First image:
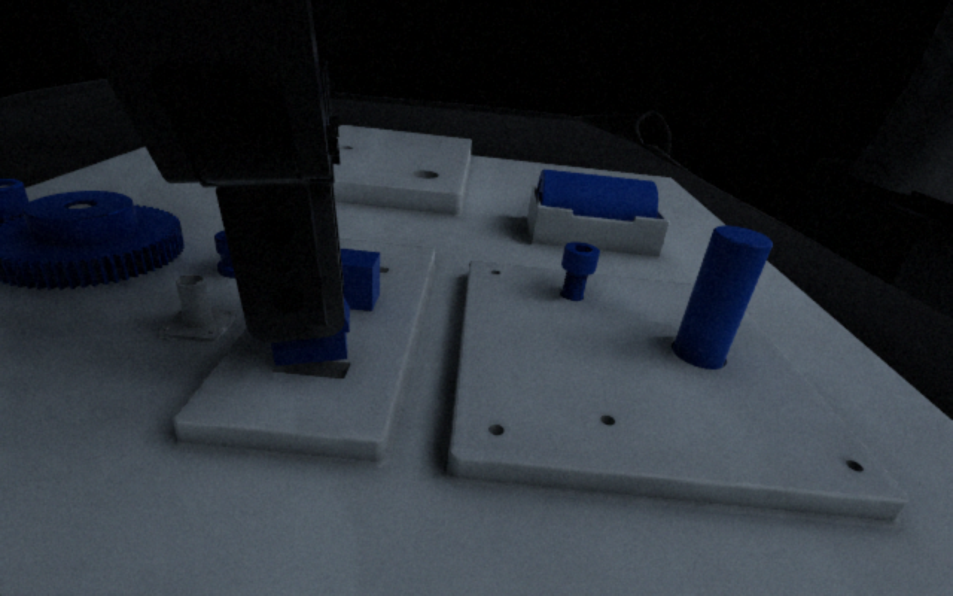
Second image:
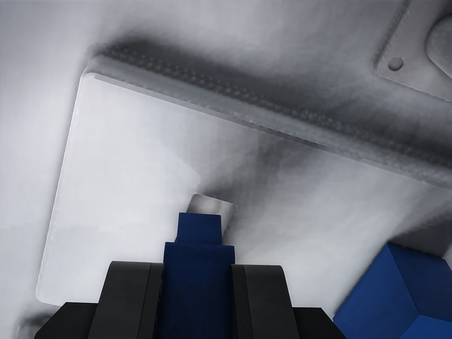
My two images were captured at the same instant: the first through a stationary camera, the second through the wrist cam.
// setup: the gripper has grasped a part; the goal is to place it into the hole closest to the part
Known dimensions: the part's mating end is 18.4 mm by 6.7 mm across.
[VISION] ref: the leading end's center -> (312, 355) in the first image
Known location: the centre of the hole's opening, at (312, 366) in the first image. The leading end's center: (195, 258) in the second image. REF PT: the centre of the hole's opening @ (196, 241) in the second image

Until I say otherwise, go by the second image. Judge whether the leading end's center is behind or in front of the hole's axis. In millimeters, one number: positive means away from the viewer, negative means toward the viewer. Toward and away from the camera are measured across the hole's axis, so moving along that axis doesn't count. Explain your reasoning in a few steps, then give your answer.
The second image: leading end at (195, 258), hole at (196, 241)
The first image: leading end at (312, 355), hole at (312, 366)
Let g be the gap along the axis, d the offset away from the second image's camera, and s the offset to the right in the second image
s ≈ 0.0 mm
In the second image it looks 2.8 mm out along the axis: 0.66 g + 0.75 d = 2.8
In the first image it looks 0.3 mm across the axis (right is positive): 1.0 d + 0.06 s = 0.3
Solving: g = 3.9 mm, d = 0.3 mm
Answer: +0.3
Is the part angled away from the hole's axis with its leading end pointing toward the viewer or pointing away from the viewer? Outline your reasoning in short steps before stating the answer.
Leading end at (195, 258)
10 mm back along its center line: (194, 302)
If it were straight, that would be at (194, 305)
The difference has a component of 3.1 px toward the viewer
At about 4.55 px/mm, that's 3.1 / 4.55 = 0.7 mm
Its tail end leans asin(0.7 / 10) = 4° that way, so its leading end points away from the viewer
Answer: Away
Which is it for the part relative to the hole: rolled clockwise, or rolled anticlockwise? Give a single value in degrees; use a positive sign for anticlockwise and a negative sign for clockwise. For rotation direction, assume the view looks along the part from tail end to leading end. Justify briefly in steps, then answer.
Across its leading end, its midline runs from (176, 257) to (215, 259)
Matched to the hole, that would run from (176, 254) to (214, 263)
So it's rolled about 13° anticlockwise
Answer: +13
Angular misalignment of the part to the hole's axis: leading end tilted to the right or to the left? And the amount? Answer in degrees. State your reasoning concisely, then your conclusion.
Leading end at (195, 258)
10 mm back along its center line: (194, 302)
If it were straight, that would be at (194, 305)
The difference has a component of 0.3 px to the right
At about 6.64 px/mm, that's 0.3 / 6.64 = 0.0 mm
Its tail end leans asin(0.0 / 10) = 0° that way
Answer: 0°
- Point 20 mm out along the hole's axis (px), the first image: (307, 303)
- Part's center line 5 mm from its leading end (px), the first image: (310, 339)
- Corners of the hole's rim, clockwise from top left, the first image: (281, 355), (350, 362), (343, 378), (271, 372)
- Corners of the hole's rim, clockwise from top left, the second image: (192, 194), (234, 205), (200, 283), (162, 274)
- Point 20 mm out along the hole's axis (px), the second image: (193, 337)
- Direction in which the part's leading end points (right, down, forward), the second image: [-0.04, -0.49, 0.87]
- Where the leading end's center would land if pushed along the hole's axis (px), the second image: (196, 243)
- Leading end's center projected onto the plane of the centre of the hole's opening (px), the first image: (313, 366)
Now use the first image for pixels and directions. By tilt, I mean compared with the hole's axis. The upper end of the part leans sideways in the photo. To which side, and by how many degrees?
Left, 4°
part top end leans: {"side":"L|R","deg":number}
{"side":"L","deg":4}
